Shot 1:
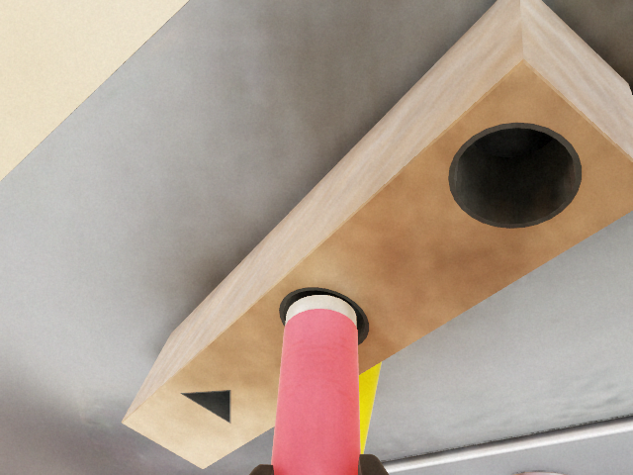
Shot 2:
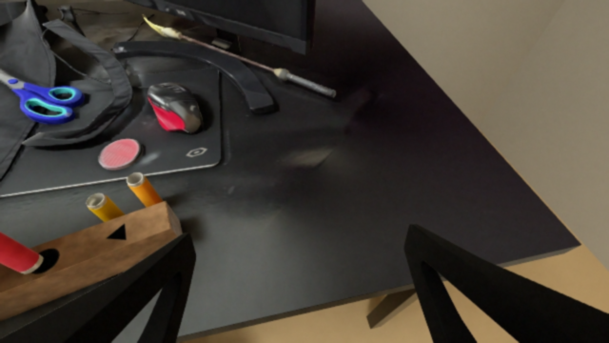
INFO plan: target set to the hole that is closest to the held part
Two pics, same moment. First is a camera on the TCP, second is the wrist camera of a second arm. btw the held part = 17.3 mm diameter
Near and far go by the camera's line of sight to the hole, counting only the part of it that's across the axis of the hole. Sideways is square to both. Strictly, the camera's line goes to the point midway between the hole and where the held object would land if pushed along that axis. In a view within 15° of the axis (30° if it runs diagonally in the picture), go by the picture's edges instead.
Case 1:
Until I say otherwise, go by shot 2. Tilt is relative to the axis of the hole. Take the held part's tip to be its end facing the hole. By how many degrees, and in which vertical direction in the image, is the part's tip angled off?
2° down
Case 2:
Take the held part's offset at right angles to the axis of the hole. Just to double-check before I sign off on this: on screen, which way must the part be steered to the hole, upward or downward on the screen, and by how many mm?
Upward, 6.2 mm
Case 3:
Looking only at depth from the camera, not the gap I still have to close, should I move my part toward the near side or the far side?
Toward the near side.
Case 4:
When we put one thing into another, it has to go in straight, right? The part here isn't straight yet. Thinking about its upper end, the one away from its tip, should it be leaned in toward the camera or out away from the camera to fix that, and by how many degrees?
In toward the camera, 12 degrees.
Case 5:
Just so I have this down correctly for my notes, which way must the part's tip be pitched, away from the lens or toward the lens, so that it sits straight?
Away
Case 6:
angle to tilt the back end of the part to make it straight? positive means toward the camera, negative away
+12°
